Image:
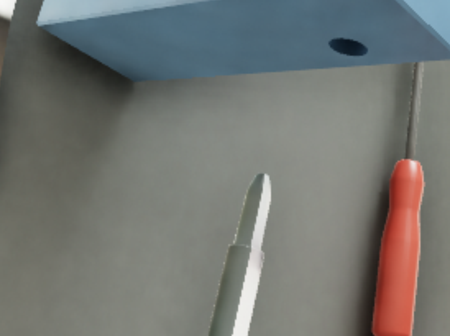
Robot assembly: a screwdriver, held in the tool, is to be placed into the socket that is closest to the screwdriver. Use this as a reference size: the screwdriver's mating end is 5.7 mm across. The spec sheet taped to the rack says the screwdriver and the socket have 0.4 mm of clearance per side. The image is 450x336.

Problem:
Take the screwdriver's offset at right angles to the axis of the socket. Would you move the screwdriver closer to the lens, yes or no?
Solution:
Yes
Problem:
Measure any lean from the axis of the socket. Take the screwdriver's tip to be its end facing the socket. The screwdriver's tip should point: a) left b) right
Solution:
b
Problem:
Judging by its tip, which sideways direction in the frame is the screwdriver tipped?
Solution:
Left
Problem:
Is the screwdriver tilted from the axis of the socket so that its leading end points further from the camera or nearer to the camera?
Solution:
further
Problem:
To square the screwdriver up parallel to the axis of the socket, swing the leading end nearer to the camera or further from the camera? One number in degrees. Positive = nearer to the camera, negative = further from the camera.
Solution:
5.5
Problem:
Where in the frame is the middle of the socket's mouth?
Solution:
(348, 47)
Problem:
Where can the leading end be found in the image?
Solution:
(263, 174)
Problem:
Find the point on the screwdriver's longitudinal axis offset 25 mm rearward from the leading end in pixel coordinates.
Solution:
(228, 330)
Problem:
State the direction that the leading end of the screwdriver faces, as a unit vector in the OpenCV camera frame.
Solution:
[0.21, -0.91, 0.36]
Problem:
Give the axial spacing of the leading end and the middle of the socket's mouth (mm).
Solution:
23.6 mm
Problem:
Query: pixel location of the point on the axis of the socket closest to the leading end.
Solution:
(315, 184)
